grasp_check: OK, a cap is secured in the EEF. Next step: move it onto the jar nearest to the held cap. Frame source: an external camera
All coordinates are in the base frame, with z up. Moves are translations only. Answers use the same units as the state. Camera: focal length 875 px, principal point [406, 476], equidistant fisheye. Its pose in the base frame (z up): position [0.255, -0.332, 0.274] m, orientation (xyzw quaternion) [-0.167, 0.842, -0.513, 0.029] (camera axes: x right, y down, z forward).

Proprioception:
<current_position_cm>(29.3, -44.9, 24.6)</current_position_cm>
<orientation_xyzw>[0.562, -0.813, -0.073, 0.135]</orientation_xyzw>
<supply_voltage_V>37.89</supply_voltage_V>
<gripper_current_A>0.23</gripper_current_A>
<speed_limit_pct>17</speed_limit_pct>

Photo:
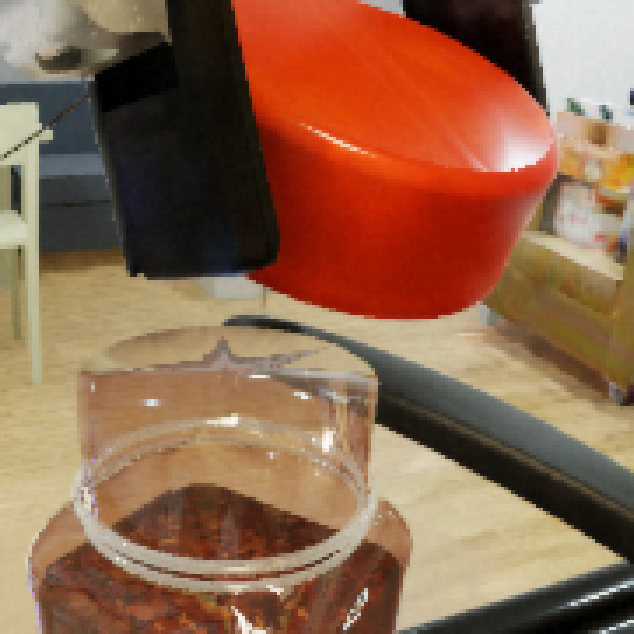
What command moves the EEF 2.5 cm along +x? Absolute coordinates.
(31.8, -44.9, 24.6)
